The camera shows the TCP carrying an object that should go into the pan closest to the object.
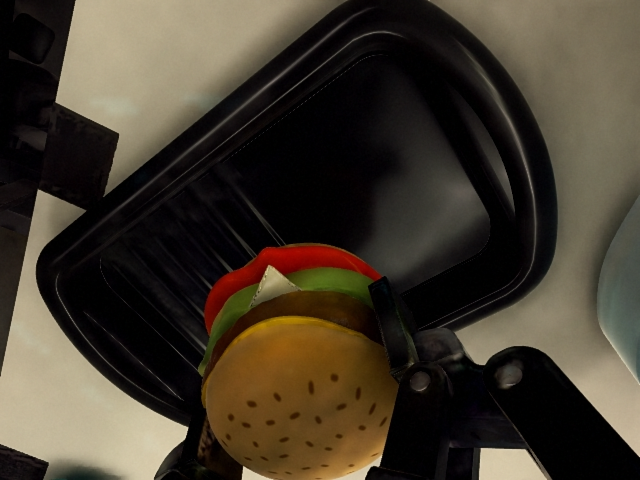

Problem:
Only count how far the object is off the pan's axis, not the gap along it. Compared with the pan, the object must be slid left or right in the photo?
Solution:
Left

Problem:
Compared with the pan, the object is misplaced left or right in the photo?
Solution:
Right

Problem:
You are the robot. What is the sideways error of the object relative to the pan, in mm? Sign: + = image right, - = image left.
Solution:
+17.2 mm

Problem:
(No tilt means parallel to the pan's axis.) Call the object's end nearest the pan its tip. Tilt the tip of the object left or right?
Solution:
Right

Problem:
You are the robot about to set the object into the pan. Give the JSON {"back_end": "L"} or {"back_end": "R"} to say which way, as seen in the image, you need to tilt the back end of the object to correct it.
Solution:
{"back_end": "L"}

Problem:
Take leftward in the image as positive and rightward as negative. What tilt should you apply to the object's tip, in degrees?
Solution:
-8°

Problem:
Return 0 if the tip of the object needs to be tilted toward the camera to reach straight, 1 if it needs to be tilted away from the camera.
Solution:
1

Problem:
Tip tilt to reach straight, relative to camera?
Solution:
6° away from the camera.

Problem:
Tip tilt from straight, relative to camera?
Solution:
6° toward the camera.
